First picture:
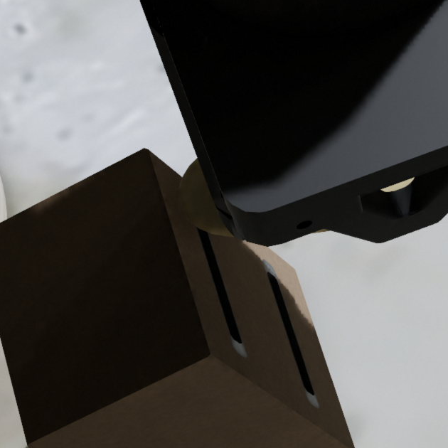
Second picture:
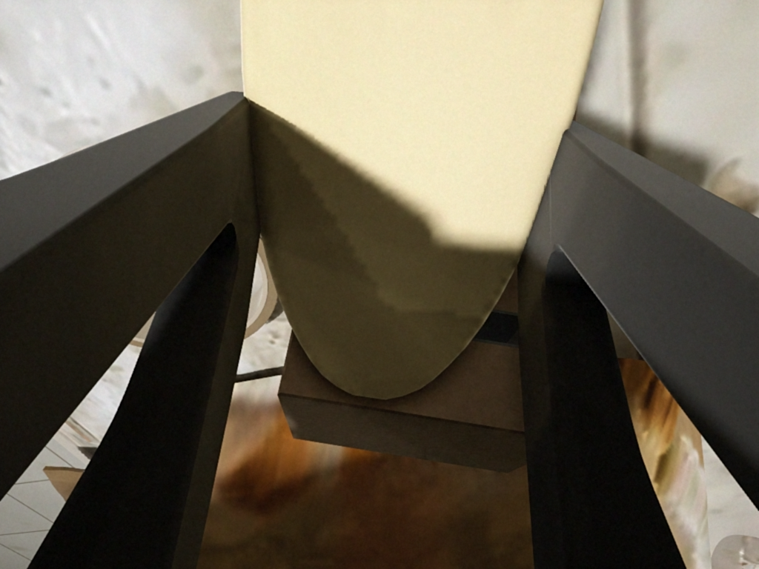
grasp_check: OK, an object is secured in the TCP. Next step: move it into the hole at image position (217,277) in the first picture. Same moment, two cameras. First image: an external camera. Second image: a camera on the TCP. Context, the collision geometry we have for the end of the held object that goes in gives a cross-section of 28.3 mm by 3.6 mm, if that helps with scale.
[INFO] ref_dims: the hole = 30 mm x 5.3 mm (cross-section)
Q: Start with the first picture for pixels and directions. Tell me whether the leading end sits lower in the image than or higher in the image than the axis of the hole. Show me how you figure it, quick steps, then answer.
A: Leading end at [182, 205], hole at [217, 277]
Gap along the axis ≈ 2.7 mm
Pushed straight in, it lands at [170, 211]
Its miss has a component of 80.0 px up in the image
Scale that way ≈ 5.04 px/mm
Offset = 80.0 / 5.04 = 15.9 mm
=> Higher
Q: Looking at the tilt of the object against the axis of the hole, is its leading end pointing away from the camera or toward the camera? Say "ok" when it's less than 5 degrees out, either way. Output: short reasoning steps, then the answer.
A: If it were straight, the object would be seen about 74° from end-on
It's seen about 93° from end-on
Its tail end leans 93 - 74 = 19° away from the camera, so its leading end points toward the camera
=> Toward
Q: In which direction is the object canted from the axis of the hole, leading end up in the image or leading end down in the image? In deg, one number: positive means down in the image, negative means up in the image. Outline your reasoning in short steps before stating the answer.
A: Leading end at [182, 205]
10 mm back along its center line: [230, 190]
If it were straight, that would be at [226, 183]
The difference has a component of 7.9 px down in the image
At about 5.11 px/mm, that's 7.9 / 5.11 = 1.5 mm
Its tail end leans asin(1.5 / 10) = 9° that way, so its leading end points up in the image
=> -9
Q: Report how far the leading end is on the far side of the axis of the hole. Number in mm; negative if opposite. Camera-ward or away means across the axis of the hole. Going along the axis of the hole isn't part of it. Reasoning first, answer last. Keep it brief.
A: The first picture: leading end at [182, 205], hole at [217, 277]
The second picture: leading end at [370, 390], hole at [437, 317]
Let g be the gap along the axis, d the offset away from the first picture's camera, and s the offset downward in the first picture
s ≈ -15.9 mm
In the first picture it looks 0.1 mm out along the axis: 0.96 g + 0.28 d + 0.01 s = 0.1
In the second picture it looks -5.1 mm across the axis (right is positive): -0.72 d + 0.69 s = -5.1
Solving: g = 2.6 mm, d = -8.2 mm
=> -8.2
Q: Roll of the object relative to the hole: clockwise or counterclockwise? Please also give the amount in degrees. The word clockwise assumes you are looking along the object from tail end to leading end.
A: 0 degrees
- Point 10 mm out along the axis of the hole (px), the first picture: [260, 256]
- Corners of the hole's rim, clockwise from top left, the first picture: [191, 210], [203, 220], [243, 345], [231, 337]
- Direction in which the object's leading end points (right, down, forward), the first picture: [-0.95, 0.31, -0.08]
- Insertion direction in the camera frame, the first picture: [-0.87, 0.43, 0.25]
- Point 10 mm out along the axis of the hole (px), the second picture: [446, 294]
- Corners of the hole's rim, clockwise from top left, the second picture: [353, 289], [523, 316], [522, 345], [348, 317]
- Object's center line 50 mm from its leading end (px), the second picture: [406, 95]
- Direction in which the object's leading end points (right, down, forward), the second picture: [-0.08, 0.71, 0.70]
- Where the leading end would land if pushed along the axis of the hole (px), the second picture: [369, 394]
